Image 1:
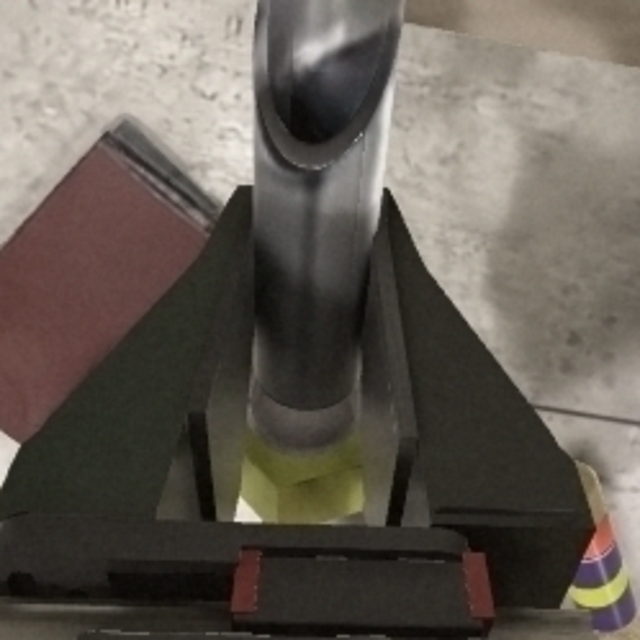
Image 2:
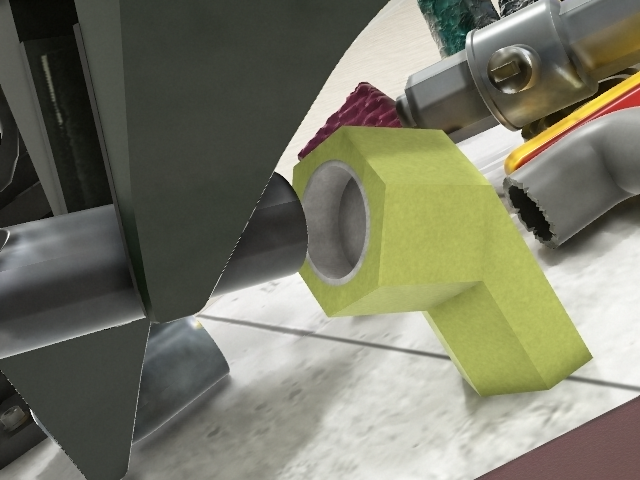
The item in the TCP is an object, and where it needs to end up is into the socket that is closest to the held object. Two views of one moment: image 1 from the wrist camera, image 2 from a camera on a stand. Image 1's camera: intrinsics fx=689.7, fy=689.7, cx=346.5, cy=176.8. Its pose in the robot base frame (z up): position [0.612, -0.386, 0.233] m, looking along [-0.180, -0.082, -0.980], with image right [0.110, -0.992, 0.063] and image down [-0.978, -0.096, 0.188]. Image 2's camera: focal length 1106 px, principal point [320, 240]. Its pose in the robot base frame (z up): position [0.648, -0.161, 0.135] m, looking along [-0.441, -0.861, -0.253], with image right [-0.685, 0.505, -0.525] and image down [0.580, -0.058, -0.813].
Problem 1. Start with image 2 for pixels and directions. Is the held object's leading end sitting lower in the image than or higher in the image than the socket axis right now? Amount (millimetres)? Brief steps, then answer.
Leading end at [277, 223], socket at [333, 222]
Gap along the axis ≈ 16.0 mm
Pushed straight in, it lands at [332, 222]
Its miss has a component of 0.4 px toward the top of the picture
Scale that way ≈ 4.03 px/mm
Offset = 0.4 / 4.03 = 0.1 mm
Answer: higher, 0.1 mm
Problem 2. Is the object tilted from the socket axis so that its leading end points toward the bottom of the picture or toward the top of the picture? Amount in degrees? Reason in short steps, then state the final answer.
Leading end at [277, 223]
50 mm back along its center line: [85, 271]
If it were straight, that would be at [78, 226]
The difference has a component of 45.7 px toward the bottom of the picture
At about 4.64 px/mm, that's 45.7 / 4.64 = 9.8 mm
Its rear end leans asin(9.8 / 50) = 11° that way, so its leading end points toward the top of the picture
Answer: up, 11 degrees
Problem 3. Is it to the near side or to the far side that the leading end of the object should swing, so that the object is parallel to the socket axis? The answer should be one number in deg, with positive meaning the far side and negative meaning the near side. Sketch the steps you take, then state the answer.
If it were straight, the object would be seen about 59° from end-on
It's seen about 58° from end-on
Its rear end leans 59 - 58 = 1° to the near side, so its leading end points to the far side
Answer: -1
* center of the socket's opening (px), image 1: [304, 398]
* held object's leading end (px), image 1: [307, 367]
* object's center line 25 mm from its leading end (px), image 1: [312, 291]
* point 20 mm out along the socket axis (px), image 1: [307, 358]
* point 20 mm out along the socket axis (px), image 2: [263, 223]
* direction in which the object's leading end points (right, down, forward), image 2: [0.81, -0.22, 0.55]
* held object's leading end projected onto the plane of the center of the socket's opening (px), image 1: [305, 398]
